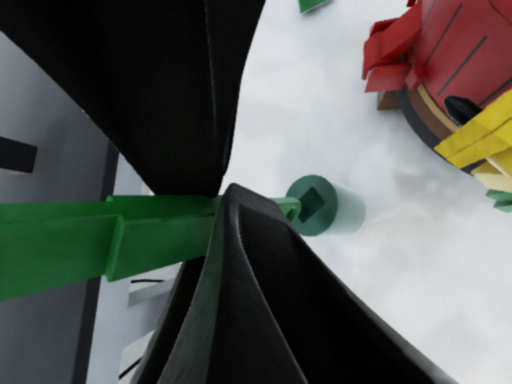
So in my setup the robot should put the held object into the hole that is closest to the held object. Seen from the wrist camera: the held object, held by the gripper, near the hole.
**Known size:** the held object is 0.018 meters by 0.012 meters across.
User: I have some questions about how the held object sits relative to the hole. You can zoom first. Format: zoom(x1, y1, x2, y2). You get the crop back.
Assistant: zoom(230, 170, 330, 270)
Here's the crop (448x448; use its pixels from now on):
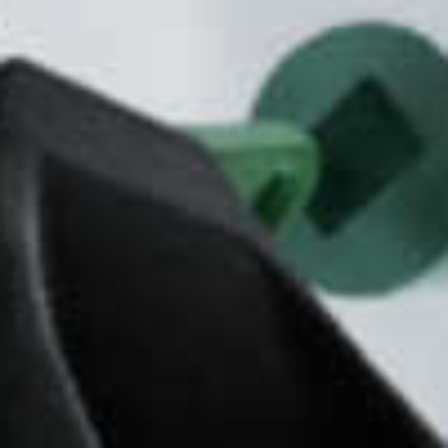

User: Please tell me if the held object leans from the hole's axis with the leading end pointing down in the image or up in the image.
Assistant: up

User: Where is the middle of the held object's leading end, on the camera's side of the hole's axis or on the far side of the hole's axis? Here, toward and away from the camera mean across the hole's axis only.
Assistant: camera's side

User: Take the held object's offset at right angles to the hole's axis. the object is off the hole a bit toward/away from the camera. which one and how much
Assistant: toward, 1 mm

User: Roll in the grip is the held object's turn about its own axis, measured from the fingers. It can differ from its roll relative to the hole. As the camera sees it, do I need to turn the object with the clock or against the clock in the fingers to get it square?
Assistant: with

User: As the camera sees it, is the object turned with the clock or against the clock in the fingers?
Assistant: against

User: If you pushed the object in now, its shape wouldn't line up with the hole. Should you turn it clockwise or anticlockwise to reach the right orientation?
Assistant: Turn it clockwise.

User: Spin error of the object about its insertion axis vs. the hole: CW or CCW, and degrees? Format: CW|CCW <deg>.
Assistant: CCW 17

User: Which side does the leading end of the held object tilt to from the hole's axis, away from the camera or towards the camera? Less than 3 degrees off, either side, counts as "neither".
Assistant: away

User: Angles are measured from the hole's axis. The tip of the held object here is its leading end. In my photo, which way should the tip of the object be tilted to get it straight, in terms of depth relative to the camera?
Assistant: Toward the camera

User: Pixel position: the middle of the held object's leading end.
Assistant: (289, 189)

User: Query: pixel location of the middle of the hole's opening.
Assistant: (347, 156)

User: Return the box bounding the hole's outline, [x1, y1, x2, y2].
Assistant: [274, 70, 430, 242]

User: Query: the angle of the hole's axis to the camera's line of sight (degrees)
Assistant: 33

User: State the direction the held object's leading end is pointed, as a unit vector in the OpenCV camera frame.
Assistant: [0.63, 0.01, 0.78]

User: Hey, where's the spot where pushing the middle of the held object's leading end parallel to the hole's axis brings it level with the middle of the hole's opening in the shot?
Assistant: (348, 198)
